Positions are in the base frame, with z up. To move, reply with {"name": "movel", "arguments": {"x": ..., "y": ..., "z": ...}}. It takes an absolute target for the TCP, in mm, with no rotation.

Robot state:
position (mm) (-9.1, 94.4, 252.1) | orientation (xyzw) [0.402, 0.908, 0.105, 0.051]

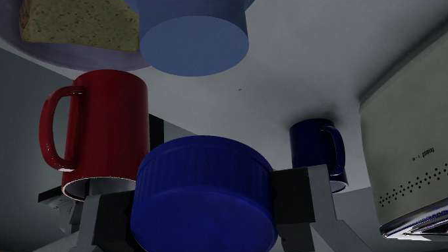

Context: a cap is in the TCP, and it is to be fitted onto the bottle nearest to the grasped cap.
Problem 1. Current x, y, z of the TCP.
(-9.1, 94.4, 252.1)

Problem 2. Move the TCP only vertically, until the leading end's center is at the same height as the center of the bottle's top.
{"name": "movel", "arguments": {"x": -9.1, "y": 94.4, "z": 209.1}}
